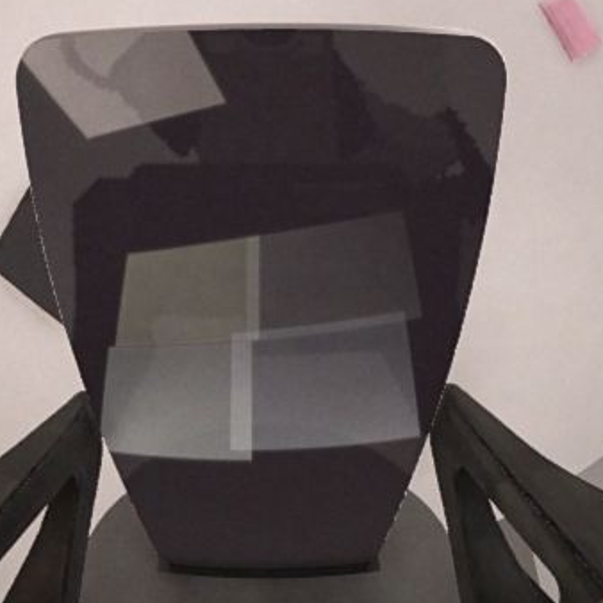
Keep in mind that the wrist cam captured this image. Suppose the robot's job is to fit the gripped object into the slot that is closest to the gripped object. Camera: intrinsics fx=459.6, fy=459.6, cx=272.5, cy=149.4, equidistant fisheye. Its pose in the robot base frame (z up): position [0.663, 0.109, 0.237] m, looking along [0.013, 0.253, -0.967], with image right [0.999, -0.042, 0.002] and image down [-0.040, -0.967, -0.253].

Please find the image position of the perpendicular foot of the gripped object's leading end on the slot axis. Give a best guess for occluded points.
(268, 562)
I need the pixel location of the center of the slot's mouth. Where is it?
(268, 566)
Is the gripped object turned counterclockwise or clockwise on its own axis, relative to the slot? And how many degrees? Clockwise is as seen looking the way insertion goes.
Counterclockwise, 0.2°
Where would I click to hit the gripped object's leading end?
(268, 558)
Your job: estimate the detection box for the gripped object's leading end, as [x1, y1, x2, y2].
[168, 543, 368, 563]
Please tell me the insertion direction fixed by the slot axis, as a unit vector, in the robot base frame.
[-0.03, -0.92, -0.38]
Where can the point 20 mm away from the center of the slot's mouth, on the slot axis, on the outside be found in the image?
(267, 538)
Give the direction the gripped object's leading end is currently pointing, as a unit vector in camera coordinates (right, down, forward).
[0.00, 0.95, 0.31]
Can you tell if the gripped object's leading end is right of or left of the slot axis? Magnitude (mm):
0.0 mm
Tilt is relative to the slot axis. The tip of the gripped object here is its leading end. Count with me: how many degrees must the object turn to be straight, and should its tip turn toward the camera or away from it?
10.0 degrees, toward the camera.
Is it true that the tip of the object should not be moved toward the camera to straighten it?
No
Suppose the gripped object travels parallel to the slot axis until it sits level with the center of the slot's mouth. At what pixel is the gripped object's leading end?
(268, 562)
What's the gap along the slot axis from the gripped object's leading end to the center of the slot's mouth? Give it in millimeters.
3.0 mm
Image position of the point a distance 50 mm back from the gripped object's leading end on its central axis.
(266, 497)
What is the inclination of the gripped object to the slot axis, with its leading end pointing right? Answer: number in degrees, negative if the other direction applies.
0.0
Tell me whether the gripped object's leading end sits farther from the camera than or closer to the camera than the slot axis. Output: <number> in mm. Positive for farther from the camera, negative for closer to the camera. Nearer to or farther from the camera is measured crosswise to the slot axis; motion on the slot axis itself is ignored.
+1.9
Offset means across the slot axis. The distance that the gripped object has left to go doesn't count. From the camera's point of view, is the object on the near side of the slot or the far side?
The far side.
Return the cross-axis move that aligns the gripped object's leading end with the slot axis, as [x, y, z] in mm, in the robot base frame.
[0.0, -0.7, 1.8]
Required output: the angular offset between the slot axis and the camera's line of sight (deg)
30.3°
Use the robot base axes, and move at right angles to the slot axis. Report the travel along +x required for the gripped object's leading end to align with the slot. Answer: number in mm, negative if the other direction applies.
0.0
